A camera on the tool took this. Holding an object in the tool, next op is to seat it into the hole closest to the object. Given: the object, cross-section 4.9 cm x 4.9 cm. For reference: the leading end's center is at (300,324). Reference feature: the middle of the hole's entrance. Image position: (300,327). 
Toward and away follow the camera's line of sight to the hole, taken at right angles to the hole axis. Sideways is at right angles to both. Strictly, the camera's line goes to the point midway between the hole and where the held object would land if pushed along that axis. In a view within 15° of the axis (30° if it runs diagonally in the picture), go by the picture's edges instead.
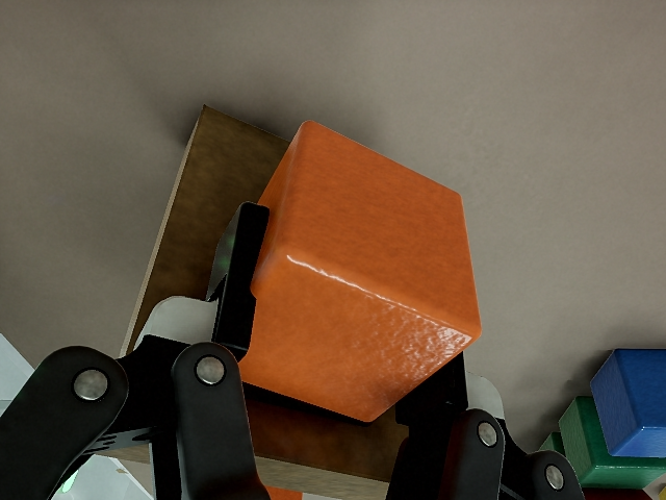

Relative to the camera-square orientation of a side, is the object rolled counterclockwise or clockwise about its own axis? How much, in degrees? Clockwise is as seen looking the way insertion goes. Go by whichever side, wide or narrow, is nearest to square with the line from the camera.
Counterclockwise, 25 degrees

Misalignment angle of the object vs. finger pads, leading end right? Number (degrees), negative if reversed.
0

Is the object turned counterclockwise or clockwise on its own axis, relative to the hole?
Clockwise

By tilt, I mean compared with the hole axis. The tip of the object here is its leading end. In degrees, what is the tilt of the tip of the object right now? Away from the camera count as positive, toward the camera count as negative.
-4°

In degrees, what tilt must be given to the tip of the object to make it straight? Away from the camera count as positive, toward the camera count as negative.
+4°

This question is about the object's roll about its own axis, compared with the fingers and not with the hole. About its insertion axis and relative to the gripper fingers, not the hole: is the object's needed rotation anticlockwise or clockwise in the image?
anticlockwise

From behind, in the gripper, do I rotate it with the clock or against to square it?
against

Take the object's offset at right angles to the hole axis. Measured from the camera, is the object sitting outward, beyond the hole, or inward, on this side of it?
Inward

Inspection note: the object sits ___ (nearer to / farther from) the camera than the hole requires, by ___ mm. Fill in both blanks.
Nearer to, 3 mm

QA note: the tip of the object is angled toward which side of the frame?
Right

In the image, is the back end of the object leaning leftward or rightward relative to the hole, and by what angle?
Leftward, 3°

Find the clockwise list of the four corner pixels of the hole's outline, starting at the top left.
(233,233), (372,282), (373,429), (201,387)

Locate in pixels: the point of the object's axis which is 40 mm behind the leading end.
(369,239)

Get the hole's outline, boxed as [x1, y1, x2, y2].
[201, 233, 373, 429]

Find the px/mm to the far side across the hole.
2.7

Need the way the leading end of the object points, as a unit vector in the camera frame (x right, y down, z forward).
[-0.46, 0.61, 0.65]

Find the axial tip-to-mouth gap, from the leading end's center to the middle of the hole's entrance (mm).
4 mm

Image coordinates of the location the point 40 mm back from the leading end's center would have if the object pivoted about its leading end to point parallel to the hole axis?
(371,251)
